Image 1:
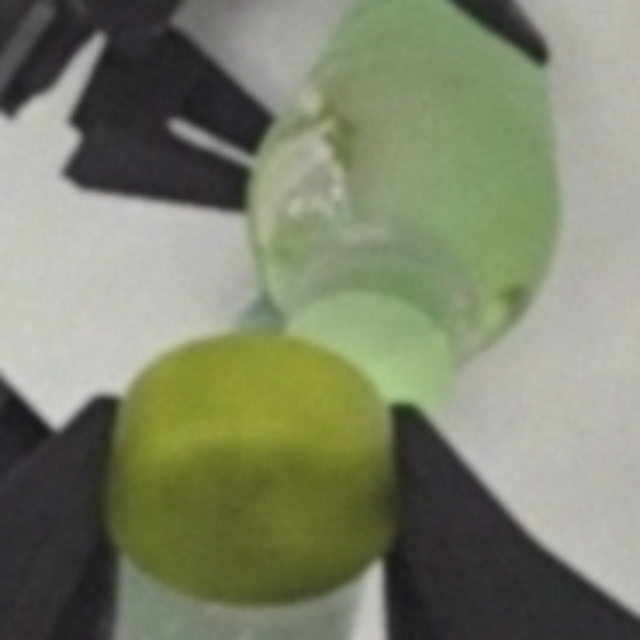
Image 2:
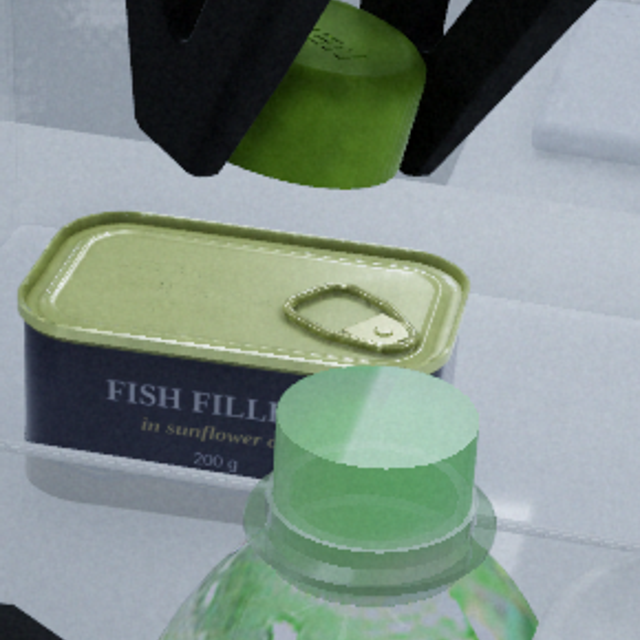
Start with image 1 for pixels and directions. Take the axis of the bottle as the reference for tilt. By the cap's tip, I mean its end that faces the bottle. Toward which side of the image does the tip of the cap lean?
Left
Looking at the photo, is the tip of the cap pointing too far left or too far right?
It's pointing too far left.
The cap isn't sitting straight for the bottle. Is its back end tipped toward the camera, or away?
Away
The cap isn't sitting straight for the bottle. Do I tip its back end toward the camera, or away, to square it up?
Toward
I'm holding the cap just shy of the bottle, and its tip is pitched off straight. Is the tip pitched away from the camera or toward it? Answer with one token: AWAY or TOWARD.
TOWARD
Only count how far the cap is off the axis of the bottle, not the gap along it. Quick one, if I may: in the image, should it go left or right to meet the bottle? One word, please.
right
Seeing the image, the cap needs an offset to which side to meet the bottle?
The right
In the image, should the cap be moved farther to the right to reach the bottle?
Yes
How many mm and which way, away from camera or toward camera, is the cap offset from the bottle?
11 mm toward the camera.
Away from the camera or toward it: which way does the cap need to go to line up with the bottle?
away
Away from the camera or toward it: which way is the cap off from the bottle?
toward
